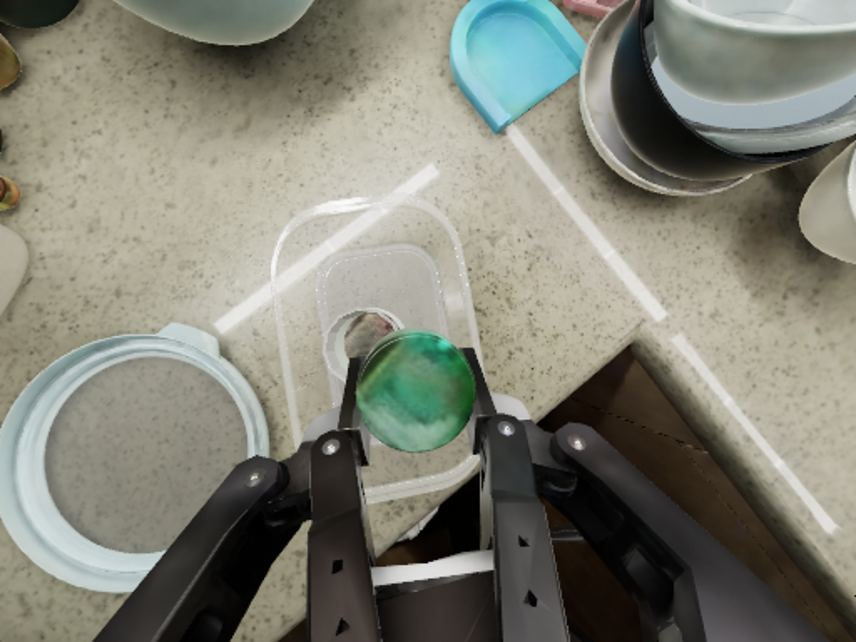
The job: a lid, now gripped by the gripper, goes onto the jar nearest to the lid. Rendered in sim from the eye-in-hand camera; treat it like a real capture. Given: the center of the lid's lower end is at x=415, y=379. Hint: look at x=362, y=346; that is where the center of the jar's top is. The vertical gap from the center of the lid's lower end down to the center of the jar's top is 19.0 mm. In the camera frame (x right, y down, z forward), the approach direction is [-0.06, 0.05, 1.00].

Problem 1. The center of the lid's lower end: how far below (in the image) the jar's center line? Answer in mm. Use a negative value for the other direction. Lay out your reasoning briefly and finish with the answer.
Leading end at x=415, y=379, jar at x=362, y=346
Gap along the axis ≈ 19.0 mm
Pushed straight on, it lands at x=414, y=373
Its miss has a component of 26.7 px down in the image
Scale that way ≈ 2.19 px/mm
Offset = 26.7 / 2.19 = 12.2 mm
Answer: 12.2

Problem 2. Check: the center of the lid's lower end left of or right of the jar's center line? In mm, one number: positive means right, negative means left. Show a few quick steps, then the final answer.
Leading end at x=415, y=379, jar at x=362, y=346
Gap along the axis ≈ 19.0 mm
Pushed straight on, it lands at x=414, y=373
Its miss has a component of 52.2 px right
Scale that way ≈ 2.19 px/mm
Offset = 52.2 / 2.19 = 23.8 mm
Answer: 23.8

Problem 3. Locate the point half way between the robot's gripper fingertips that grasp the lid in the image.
x=414, y=367

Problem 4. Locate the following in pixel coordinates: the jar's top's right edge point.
x=402, y=346

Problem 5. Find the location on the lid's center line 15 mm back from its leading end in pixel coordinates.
x=416, y=392

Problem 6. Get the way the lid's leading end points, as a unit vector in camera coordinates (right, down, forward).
[-0.08, -0.08, 0.99]

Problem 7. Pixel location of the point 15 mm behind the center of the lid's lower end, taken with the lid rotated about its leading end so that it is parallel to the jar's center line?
x=415, y=386

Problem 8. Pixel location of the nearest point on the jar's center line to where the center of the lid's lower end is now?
x=354, y=348
